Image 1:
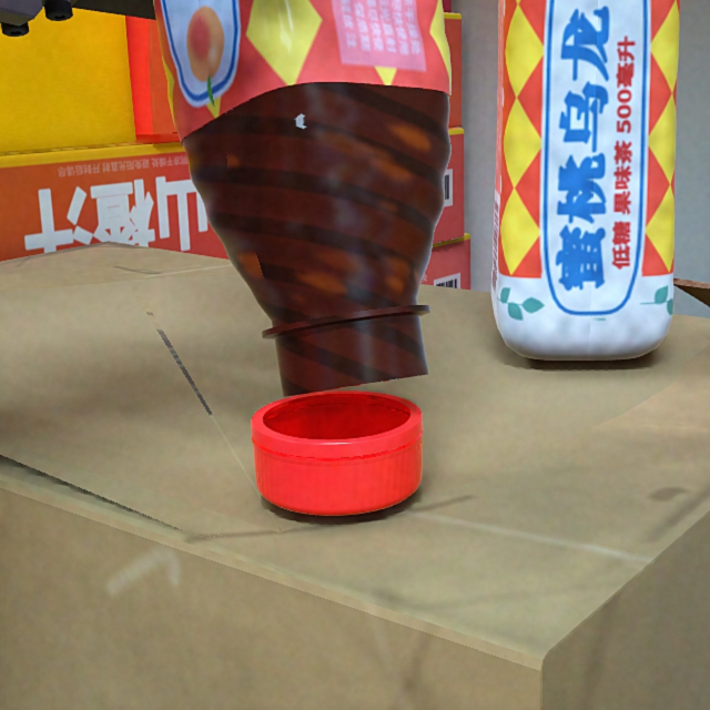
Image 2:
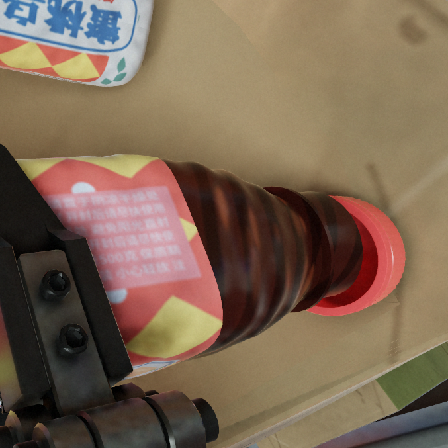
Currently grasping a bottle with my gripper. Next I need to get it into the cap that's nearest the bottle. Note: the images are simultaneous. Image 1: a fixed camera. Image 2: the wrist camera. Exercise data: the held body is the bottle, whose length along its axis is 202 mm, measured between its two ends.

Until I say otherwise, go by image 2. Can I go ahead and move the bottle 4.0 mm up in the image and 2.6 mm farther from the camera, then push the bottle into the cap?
No. That move goes the wrong way. Tilt the bottle's back end 18.1° closer to the camera, pivoting on its leading end. Shift the bottle 4.0 mm down in the image and 2.6 mm farther from the camera. Then guide it straight in.
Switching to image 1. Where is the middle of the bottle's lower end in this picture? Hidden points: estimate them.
(355, 385)
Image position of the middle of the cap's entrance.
(336, 415)
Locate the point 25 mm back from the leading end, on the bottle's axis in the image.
(339, 278)
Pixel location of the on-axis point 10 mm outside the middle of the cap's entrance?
(335, 374)
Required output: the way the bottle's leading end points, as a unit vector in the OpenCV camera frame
[0.15, 0.99, -0.04]
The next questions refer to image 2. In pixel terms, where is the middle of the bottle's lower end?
(314, 243)
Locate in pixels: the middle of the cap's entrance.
(319, 255)
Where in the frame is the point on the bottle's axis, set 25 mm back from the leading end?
(251, 252)
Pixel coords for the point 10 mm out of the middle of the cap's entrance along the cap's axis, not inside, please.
(305, 257)
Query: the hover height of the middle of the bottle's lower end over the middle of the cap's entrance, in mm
7.3
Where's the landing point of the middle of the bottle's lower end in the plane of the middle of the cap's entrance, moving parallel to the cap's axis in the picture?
(324, 242)
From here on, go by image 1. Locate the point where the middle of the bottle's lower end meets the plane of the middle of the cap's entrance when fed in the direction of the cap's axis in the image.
(356, 415)
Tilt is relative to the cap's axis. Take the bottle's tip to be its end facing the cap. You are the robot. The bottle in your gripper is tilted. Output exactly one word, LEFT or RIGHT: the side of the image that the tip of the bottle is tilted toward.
RIGHT
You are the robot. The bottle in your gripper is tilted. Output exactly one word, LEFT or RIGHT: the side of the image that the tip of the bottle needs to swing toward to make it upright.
LEFT
